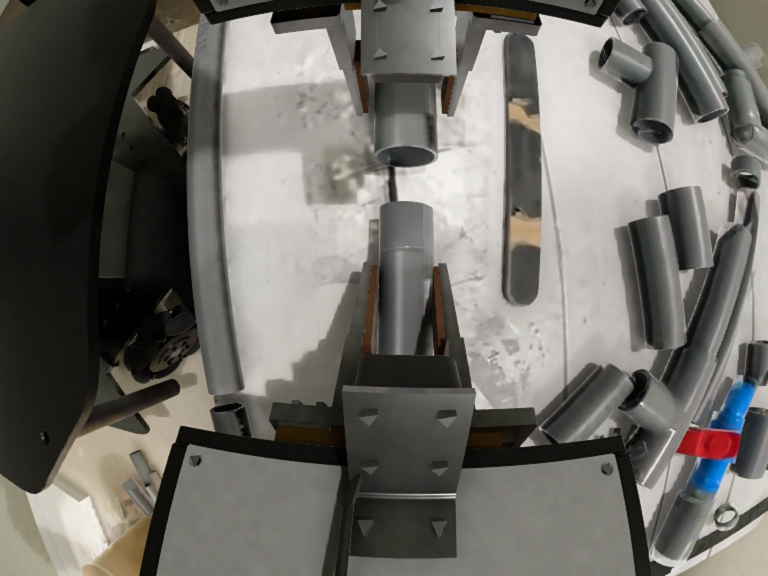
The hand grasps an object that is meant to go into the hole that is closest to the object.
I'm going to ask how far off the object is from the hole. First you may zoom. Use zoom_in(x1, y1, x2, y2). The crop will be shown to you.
zoom_in(270, 120, 570, 420)
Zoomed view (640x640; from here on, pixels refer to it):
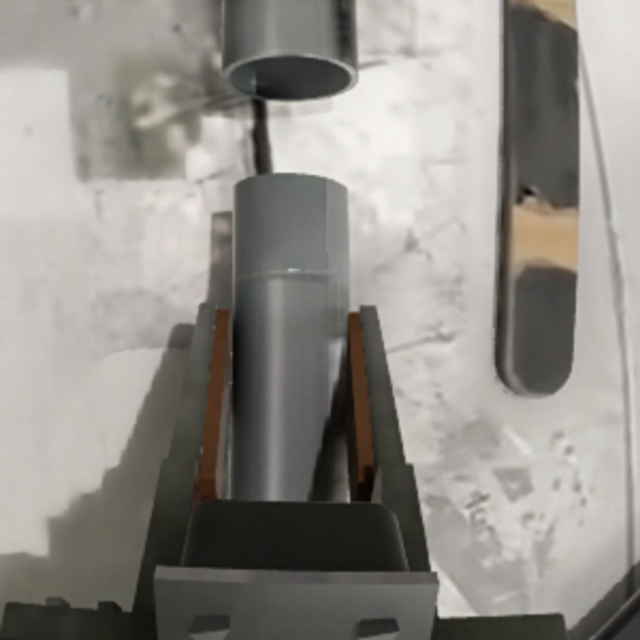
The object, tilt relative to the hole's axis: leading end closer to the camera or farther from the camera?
farther
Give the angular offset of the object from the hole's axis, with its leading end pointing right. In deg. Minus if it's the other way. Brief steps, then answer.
Leading end at (290, 190)
50 mm back along its center line: (285, 407)
If it were straight, that would be at (289, 406)
The difference has a component of 3.5 px left
At about 4.42 px/mm, that's 3.5 / 4.42 = 0.8 mm
Its rear end leans asin(0.8 / 50) = 1° that way, so its leading end points right
Final answer: 1
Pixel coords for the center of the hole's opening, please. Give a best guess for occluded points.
(289, 77)
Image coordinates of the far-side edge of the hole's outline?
(289, 97)
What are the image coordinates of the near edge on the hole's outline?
(289, 54)
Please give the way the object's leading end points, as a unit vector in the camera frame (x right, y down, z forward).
[0.03, -1.00, 0.09]
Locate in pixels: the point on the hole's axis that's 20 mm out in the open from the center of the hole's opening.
(290, 157)
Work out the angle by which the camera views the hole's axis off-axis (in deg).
69°
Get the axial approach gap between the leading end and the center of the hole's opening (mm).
27.7 mm
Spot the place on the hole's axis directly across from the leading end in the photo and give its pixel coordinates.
(290, 189)
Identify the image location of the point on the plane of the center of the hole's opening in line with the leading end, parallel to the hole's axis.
(290, 80)
